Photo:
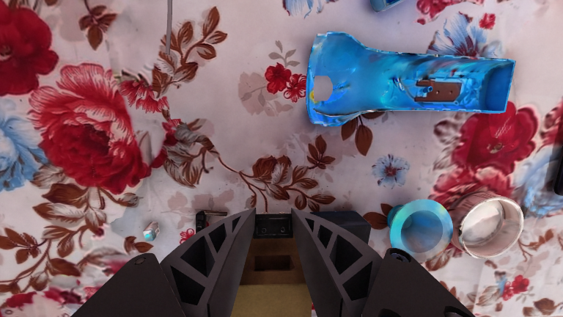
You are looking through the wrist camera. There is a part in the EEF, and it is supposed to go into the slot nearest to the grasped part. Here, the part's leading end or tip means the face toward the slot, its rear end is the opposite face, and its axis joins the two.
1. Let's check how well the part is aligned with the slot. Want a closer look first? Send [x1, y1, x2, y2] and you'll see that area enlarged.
[220, 200, 320, 300]
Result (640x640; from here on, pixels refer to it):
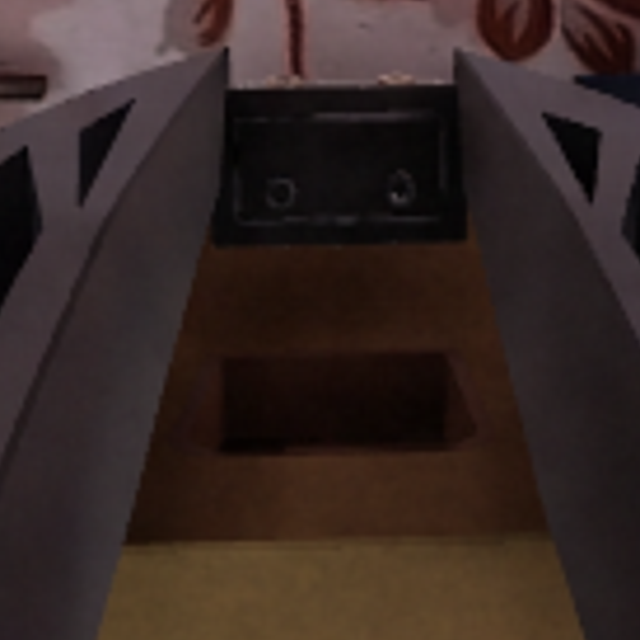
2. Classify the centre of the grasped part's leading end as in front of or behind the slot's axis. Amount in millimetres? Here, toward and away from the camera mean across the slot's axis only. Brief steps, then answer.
Leading end at (340, 231), slot at (333, 399)
Gap along the axis ≈ 10.1 mm
Pushed straight in, it lands at (339, 316)
Its miss has a component of 82.0 px away from the viewer
Scale that way ≈ 7.25 px/mm
Offset = 82.0 / 7.25 = 11.3 mm
So: 11.3 mm behind
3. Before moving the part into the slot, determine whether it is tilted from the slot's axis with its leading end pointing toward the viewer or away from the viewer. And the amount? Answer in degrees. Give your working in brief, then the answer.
If it were straight, the part would be seen about 55° from end-on
It's seen about 72° from end-on
Its rear end leans 72 - 55 = 17° away from the viewer, so its leading end points toward the viewer
So: 17° toward
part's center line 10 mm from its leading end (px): (340, 131)
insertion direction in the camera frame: [-0.01, 0.98, 0.18]
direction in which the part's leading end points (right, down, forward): [0.01, 0.99, -0.11]
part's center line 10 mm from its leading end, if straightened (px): (341, 143)
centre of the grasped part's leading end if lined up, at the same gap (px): (334, 305)
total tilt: 17°
